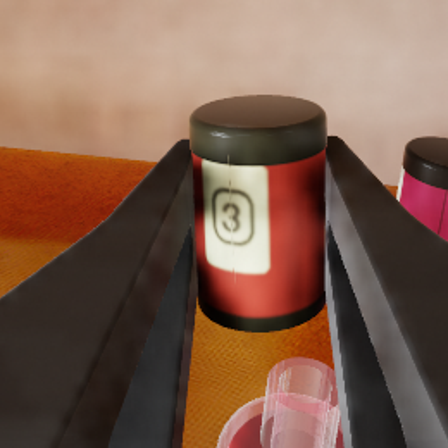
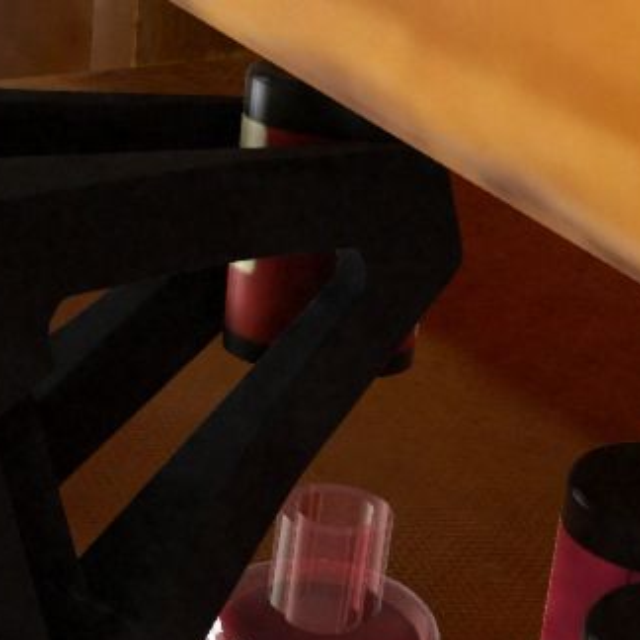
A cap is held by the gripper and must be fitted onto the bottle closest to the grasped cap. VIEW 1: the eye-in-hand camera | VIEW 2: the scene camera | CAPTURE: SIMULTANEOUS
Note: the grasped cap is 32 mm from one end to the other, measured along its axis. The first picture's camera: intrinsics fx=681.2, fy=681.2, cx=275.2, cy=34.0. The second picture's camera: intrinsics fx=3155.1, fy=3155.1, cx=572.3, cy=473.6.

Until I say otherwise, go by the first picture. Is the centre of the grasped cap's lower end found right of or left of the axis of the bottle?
left
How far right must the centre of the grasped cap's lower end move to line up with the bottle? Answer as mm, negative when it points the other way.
+9
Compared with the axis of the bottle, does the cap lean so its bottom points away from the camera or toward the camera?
toward
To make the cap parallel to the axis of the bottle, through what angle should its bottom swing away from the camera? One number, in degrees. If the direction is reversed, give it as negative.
+4
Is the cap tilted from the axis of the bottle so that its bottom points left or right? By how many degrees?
right, 8°
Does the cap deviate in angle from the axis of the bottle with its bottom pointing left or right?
right
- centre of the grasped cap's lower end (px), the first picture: (262, 294)
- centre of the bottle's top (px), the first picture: (305, 383)
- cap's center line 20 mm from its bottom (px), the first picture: (259, 180)
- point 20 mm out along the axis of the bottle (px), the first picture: (320, 280)
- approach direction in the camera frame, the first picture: [-0.11, 0.97, 0.23]
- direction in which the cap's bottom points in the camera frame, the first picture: [0.02, 0.99, 0.16]
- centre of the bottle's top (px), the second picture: (336, 509)
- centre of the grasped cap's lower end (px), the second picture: (317, 352)
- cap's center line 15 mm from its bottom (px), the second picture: (331, 222)
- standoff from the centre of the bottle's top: 15 mm
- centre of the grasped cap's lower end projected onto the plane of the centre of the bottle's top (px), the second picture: (302, 473)
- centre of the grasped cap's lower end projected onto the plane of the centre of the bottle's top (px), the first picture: (252, 372)
